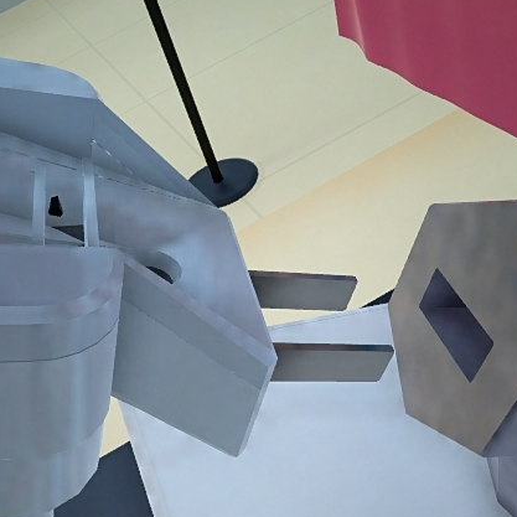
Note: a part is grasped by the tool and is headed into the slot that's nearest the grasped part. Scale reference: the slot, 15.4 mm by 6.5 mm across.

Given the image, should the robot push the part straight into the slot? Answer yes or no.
No. Twist the part 3 degrees anticlockwise, as seen from its tail end. Then push it straight in.

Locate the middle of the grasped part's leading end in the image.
(367, 326)

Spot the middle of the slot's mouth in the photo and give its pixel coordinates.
(452, 323)

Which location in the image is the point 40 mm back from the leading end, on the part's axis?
(19, 316)

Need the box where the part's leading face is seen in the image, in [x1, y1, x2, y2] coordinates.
[342, 274, 396, 382]

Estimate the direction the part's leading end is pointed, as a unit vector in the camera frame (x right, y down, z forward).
[0.96, 0.00, 0.29]

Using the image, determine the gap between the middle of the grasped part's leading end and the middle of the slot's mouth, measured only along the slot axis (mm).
11.8 mm

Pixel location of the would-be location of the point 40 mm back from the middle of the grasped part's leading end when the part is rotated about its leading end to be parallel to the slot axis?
(20, 325)

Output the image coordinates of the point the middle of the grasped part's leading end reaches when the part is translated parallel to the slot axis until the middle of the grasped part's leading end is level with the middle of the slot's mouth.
(451, 327)
